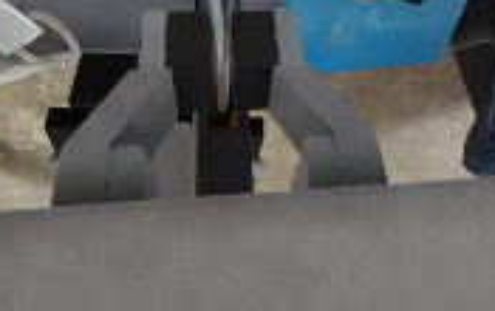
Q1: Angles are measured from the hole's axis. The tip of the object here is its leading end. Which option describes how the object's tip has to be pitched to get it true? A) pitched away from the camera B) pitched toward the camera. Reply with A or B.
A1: B
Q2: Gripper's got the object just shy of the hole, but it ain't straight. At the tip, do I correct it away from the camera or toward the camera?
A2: Toward
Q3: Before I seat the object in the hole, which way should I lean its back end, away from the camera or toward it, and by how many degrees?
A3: Away from the camera, by 5 degrees.
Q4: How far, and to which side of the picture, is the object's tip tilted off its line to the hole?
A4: 5° to the right
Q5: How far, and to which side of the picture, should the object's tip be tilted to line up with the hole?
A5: 5° to the left
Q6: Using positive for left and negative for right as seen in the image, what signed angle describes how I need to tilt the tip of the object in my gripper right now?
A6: 5°
